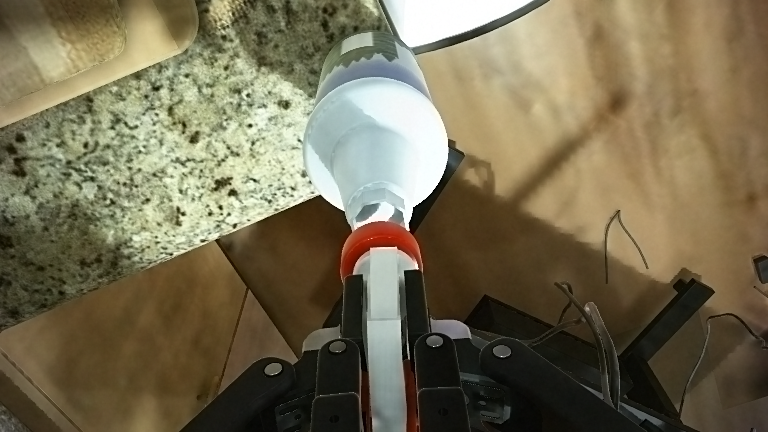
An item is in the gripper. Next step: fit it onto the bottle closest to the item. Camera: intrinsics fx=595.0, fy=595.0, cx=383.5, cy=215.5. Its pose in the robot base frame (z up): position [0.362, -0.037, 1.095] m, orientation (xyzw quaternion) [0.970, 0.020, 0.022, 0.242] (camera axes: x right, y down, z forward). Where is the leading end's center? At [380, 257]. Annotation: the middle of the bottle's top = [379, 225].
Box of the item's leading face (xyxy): [341, 221, 419, 292]
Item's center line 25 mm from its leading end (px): [382, 284]
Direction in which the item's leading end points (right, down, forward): [-0.03, -0.35, 0.94]
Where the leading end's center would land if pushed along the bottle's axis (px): [379, 229]
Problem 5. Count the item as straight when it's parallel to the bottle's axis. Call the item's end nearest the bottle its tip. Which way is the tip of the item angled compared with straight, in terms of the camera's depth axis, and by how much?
Away from the camera, 7.9°
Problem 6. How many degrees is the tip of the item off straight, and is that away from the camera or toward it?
7.9°, away from the camera
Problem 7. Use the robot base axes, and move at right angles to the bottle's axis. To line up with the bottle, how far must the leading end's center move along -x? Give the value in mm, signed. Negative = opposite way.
0.1
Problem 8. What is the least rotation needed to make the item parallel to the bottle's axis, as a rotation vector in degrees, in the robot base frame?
[8, 1, 0]
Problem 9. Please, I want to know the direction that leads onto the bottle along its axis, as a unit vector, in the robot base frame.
[0.00, 0.00, -1.00]
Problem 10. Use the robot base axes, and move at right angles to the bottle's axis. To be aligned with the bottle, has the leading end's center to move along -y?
No
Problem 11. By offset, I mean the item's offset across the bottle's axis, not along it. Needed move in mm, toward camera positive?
2.2 mm
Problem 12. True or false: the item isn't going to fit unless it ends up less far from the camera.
True
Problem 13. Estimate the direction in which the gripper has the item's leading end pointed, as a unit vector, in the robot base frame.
[0.01, -0.14, -0.99]
